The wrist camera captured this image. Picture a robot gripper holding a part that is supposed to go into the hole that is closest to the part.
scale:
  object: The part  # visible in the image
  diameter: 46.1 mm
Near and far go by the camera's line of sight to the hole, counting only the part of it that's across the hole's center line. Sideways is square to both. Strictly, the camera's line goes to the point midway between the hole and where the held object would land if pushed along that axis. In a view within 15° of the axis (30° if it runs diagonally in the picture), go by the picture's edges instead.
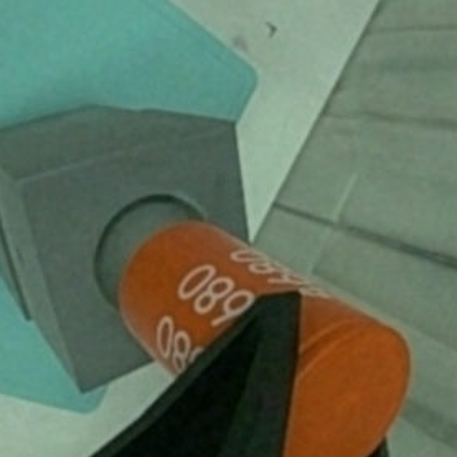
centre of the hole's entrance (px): [155, 258]
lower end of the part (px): [182, 286]
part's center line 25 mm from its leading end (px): [220, 318]
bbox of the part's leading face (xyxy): [118, 220, 239, 346]
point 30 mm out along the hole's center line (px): [195, 283]
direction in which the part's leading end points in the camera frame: [-0.60, -0.25, 0.76]
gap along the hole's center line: 32.3 mm
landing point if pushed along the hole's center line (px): [140, 258]
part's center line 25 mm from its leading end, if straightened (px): [224, 314]
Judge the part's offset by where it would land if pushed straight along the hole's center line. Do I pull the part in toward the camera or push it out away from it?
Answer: Push it out away from the camera, 5.7 mm.
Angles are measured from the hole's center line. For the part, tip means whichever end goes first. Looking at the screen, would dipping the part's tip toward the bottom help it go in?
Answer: Yes
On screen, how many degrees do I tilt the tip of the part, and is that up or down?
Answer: 4°, down
